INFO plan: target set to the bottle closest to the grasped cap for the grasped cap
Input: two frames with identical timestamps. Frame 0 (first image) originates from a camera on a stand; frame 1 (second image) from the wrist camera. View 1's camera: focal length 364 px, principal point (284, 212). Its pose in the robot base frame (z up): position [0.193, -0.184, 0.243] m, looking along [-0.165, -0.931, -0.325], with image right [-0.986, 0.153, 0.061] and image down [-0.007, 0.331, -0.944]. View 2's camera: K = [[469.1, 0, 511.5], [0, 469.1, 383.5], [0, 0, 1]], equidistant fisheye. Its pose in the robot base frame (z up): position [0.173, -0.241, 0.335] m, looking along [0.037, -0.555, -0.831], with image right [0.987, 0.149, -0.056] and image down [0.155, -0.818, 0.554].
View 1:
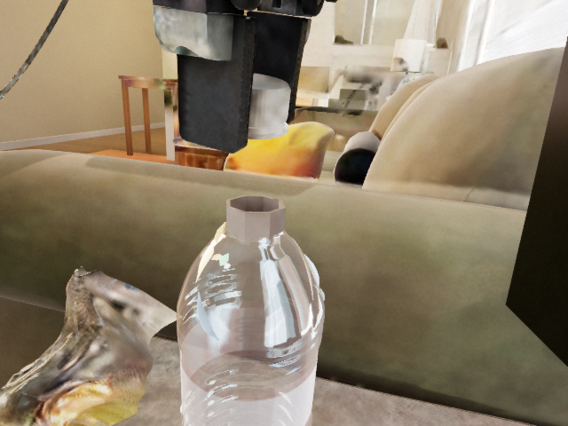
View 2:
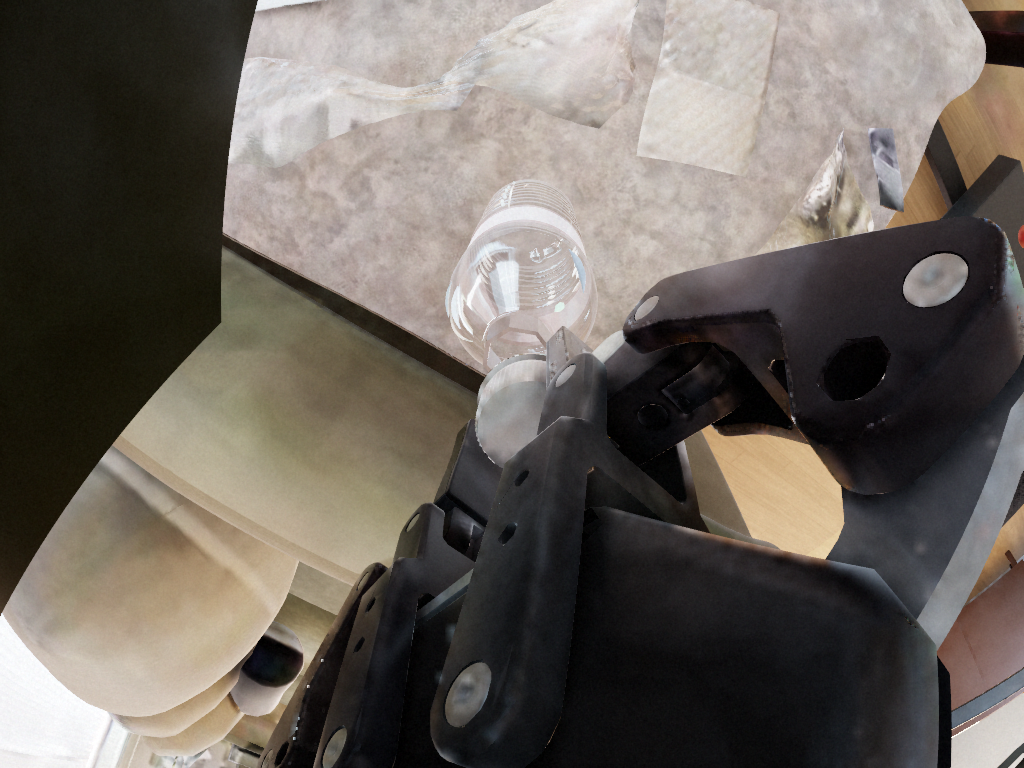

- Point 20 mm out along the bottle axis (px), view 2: (514, 392)
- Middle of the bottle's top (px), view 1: (255, 203)
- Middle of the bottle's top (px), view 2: (517, 359)
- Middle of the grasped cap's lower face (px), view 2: (532, 405)
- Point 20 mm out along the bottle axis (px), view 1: (257, 153)
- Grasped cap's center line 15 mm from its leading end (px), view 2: (531, 430)
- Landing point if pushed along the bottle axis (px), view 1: (243, 206)

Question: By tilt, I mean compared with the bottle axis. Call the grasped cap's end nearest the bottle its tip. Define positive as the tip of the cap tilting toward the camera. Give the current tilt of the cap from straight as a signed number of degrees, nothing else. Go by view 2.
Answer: -11.7
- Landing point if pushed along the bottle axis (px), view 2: (534, 350)

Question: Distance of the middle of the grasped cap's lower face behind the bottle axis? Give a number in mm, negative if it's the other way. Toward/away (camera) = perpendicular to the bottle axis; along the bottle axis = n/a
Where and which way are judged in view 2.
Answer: -3.7

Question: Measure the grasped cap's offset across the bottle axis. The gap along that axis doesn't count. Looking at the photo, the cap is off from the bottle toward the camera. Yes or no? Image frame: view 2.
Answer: Yes
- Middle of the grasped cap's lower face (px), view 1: (246, 125)
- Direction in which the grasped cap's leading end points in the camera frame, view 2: [0.05, -0.37, 0.93]

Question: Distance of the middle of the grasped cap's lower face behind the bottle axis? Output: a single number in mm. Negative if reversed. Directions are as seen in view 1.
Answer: -4.6

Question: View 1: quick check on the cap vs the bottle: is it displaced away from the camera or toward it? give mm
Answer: toward the camera, 4.6 mm
